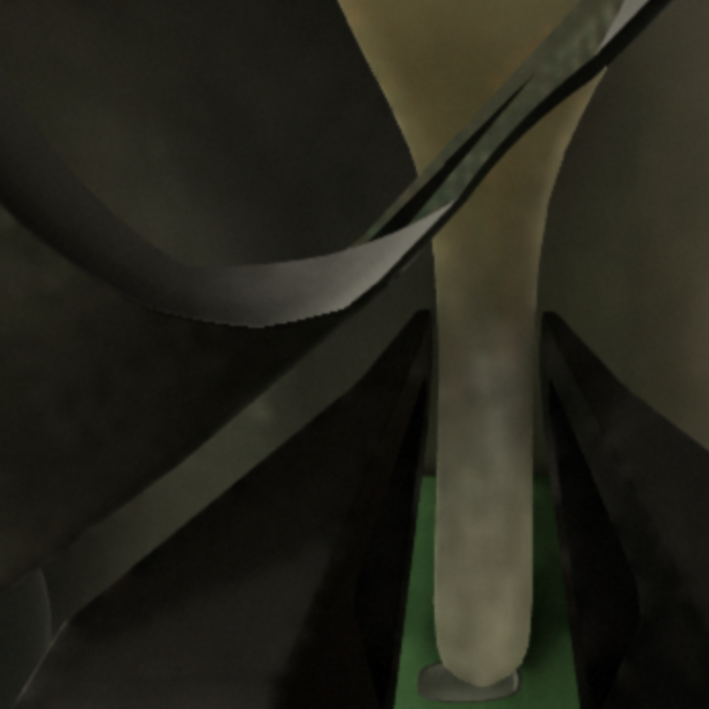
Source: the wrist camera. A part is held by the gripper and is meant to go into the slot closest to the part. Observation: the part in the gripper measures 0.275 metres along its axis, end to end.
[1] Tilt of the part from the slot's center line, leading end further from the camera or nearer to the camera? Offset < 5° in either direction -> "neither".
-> nearer
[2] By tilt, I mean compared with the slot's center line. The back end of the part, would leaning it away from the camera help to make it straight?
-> No
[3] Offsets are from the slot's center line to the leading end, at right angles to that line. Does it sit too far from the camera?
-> Yes.
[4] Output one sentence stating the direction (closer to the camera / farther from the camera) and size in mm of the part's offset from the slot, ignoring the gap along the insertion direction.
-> The part is 1.9 mm farther from the camera.
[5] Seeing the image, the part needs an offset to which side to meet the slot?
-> The left
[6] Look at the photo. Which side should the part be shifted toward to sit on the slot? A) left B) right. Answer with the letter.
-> A
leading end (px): (482, 669)
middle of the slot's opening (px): (469, 680)
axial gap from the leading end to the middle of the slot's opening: 1.2 mm
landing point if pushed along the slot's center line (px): (482, 672)
